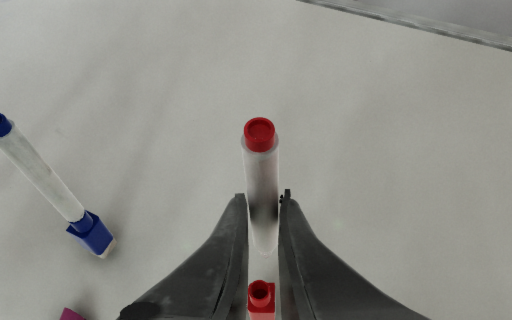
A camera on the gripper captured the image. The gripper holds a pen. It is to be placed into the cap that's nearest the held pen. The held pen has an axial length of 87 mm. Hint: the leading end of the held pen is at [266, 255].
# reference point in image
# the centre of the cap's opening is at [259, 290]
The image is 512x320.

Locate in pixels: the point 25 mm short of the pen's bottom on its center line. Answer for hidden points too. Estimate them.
[264, 230]
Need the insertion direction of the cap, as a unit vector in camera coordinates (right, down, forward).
[0.05, 0.54, 0.84]
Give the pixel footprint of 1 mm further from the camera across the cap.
2.4
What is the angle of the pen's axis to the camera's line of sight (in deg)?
20°
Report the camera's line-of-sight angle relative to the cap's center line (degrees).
17°
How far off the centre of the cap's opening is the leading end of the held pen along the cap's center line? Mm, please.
16 mm
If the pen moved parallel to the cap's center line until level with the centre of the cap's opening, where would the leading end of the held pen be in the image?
[267, 268]
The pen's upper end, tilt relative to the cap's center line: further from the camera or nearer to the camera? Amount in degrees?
nearer, 1°
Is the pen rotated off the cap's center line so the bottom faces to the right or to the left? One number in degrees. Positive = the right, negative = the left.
0
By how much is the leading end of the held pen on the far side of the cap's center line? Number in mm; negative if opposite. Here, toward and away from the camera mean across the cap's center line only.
9
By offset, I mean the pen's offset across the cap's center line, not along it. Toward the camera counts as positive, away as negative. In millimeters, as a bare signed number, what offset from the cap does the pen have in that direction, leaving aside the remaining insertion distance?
-9
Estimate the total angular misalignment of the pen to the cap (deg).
1°
